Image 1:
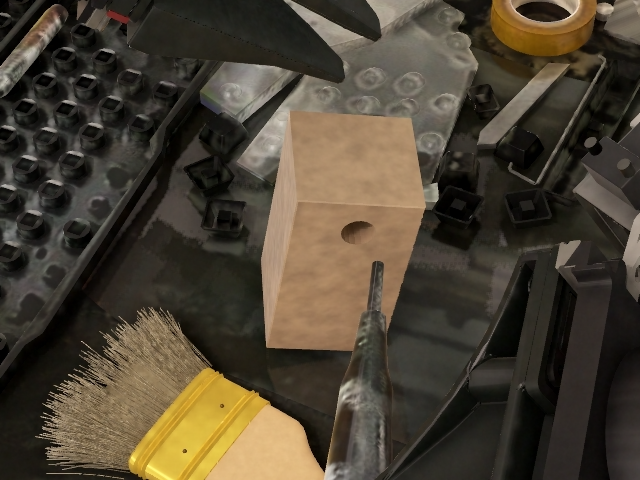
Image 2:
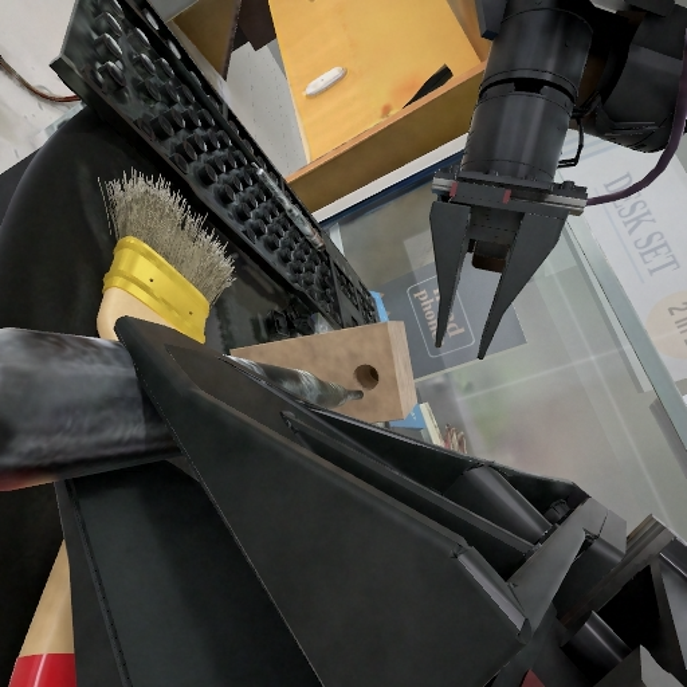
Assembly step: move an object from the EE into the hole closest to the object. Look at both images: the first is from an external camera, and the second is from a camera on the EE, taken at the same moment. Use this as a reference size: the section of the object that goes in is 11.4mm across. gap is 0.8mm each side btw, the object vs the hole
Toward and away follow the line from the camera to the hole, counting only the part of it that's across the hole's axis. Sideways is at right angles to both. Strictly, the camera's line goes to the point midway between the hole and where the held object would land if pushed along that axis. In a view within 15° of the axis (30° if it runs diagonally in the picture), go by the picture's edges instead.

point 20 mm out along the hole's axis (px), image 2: [354, 383]
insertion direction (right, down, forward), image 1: [-0.07, -0.75, 0.66]
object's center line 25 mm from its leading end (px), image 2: [335, 395]
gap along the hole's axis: 14.6 mm
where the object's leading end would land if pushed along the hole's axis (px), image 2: [367, 389]
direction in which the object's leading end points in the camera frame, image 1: [0.10, -0.79, 0.60]

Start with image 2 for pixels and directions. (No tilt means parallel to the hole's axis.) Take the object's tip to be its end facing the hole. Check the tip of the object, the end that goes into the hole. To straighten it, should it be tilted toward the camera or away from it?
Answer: Away from it

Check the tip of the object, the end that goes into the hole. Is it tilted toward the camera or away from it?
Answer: Toward the camera
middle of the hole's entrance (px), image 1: [358, 232]
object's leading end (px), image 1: [378, 264]

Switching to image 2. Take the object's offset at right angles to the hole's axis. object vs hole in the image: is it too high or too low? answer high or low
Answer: low

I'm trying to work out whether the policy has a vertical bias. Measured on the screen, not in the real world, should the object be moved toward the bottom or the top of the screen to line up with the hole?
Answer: Top
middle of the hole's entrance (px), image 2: [365, 377]
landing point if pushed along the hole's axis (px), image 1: [374, 234]
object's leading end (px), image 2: [359, 394]
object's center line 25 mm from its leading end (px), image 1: [372, 322]

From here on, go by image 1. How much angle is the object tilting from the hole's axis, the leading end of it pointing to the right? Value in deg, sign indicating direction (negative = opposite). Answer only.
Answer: 10

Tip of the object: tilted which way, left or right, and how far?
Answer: 10° to the right

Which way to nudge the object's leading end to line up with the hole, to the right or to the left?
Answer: left

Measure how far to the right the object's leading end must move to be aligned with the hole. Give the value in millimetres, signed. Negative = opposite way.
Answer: -5.6
